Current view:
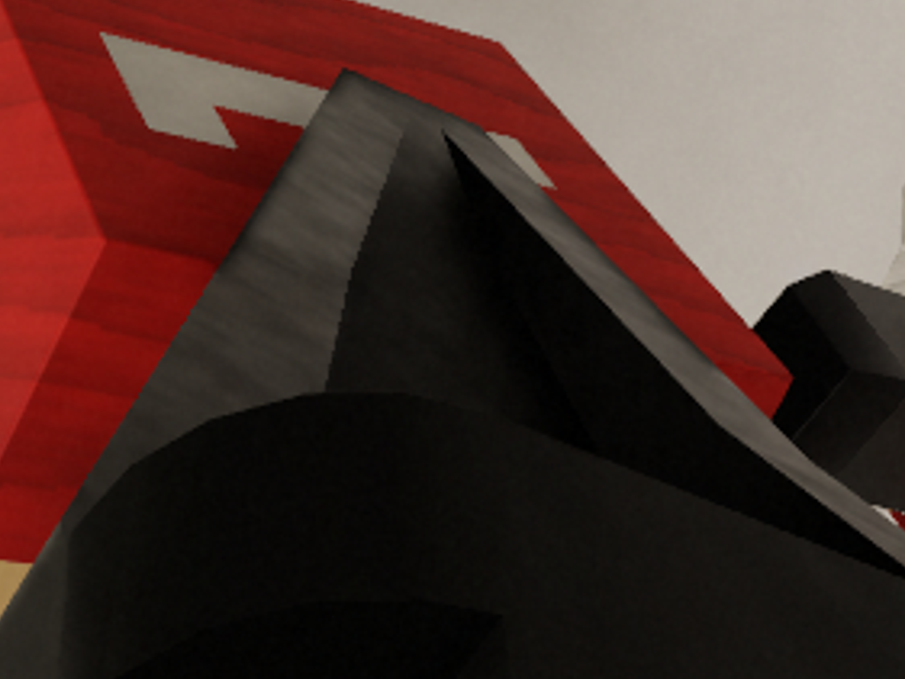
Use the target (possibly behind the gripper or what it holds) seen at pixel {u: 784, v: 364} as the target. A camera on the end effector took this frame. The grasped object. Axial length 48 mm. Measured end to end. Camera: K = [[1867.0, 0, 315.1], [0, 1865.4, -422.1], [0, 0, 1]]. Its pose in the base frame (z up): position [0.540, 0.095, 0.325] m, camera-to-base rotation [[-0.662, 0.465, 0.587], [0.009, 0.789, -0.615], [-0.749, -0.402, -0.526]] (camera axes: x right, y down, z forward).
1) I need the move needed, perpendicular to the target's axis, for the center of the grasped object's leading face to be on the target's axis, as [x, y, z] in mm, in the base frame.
[0.0, 0.1, 0.0]

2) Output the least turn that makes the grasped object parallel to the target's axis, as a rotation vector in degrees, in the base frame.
[0, -7, 0]

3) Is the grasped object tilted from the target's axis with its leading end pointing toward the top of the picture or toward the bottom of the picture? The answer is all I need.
up

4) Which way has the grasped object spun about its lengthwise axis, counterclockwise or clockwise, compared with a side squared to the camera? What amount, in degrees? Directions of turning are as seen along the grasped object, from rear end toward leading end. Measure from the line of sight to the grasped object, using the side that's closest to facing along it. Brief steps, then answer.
Across its leading end, its midline runs from [510, 414] to [629, 186]
Square to the camera, that would run from [548, 445] to [588, 163]
So it's rolled about 30° clockwise
So: 30° clockwise

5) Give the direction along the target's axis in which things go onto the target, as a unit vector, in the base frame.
[0.00, 0.00, -1.00]

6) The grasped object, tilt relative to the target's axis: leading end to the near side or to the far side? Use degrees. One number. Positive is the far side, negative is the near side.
-7

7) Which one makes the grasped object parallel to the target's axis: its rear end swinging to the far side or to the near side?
near side

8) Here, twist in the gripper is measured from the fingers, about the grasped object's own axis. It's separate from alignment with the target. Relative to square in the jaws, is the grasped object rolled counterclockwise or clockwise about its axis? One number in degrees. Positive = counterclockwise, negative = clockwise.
10

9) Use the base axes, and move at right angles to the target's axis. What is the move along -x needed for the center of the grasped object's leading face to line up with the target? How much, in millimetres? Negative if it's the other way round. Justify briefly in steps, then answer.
Move toward the bottom of the picture ≈ 0.0 mm, along [0.41, 0.91, 0.00]
Move to the far side ≈ 0.0 mm, along [0.91, -0.41, 0.00]
x: 0.0 × 0.41 + 0.0 × 0.91 = 0.0 mm
So: 0.0

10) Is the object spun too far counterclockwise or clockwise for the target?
Counterclockwise

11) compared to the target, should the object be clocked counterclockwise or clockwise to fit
clockwise

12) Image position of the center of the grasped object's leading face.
[569, 301]

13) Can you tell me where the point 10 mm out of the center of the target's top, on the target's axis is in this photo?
[702, 340]

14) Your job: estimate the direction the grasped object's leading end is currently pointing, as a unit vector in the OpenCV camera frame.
[0.83, 0.34, 0.45]

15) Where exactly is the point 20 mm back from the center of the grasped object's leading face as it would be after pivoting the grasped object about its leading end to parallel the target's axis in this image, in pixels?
[361, 240]

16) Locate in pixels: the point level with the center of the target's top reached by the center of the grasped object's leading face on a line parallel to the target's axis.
[784, 364]

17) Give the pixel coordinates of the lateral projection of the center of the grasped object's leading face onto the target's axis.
[569, 302]
